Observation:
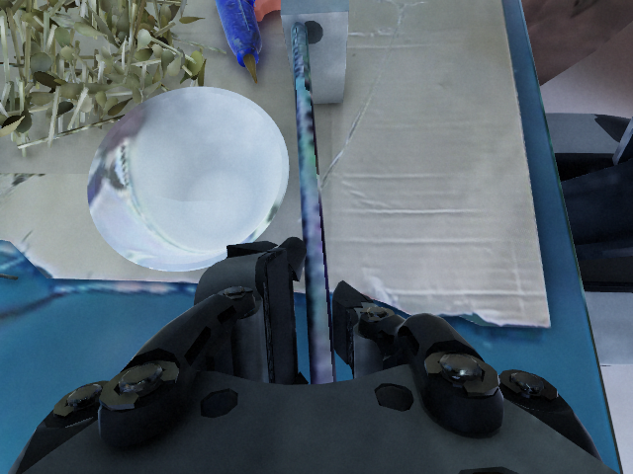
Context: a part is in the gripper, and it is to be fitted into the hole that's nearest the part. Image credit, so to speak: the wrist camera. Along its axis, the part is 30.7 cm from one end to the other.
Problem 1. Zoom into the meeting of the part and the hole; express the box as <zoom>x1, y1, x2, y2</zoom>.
<zoom>250, 0, 350, 100</zoom>
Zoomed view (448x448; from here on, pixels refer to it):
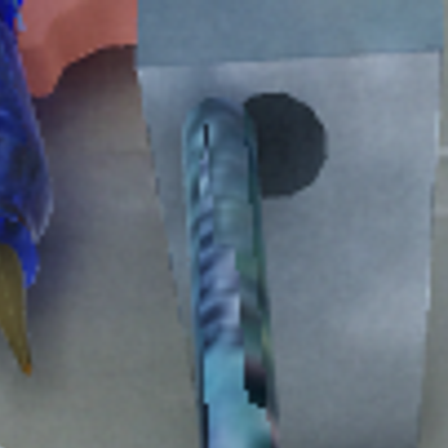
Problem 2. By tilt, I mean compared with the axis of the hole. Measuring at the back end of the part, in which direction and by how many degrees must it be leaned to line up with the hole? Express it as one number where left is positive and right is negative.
+3.6°
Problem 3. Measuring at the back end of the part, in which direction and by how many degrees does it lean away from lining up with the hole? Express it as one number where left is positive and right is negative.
-3.6°
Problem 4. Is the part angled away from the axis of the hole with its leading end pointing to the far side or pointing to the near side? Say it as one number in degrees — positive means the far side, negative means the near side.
2.5
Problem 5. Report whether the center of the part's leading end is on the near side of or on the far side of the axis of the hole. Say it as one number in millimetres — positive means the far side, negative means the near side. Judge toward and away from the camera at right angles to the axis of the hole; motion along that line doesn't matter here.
-1.9
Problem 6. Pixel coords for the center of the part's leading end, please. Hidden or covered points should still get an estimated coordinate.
(218, 135)
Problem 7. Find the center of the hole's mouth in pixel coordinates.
(273, 147)
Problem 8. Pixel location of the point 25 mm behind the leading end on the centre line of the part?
(228, 275)
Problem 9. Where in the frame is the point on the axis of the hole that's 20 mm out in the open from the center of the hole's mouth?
(273, 262)
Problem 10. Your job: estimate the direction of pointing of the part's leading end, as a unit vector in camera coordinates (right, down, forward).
[-0.07, -0.96, 0.28]
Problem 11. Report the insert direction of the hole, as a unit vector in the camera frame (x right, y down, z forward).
[0.00, -0.97, 0.24]
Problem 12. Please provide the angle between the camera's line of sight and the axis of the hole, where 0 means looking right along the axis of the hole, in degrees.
38.4
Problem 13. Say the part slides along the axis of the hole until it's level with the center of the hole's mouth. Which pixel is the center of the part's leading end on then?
(219, 131)
